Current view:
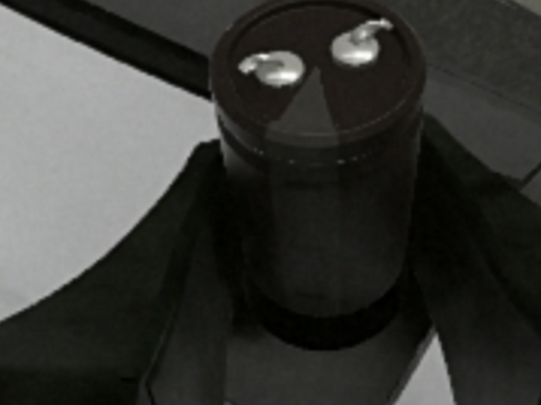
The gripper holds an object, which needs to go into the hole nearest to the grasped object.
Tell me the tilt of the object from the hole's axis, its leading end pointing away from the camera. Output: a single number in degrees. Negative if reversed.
-7
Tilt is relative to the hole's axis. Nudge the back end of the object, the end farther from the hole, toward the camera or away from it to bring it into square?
Toward the camera
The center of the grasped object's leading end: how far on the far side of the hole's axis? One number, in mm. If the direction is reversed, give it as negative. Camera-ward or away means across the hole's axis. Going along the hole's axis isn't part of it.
4.0
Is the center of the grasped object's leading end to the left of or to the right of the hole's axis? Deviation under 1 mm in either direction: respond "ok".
ok
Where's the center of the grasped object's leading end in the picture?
(325, 249)
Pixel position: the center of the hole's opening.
(325, 274)
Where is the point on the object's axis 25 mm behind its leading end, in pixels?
(322, 168)
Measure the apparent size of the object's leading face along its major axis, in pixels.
159 px
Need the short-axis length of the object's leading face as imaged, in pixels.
132 px
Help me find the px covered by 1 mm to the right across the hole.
5.6
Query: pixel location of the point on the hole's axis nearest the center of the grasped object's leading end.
(324, 269)
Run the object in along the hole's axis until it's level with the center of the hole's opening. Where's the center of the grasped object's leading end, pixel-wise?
(325, 254)
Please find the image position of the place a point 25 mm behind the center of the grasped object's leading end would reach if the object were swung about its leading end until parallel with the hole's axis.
(320, 184)
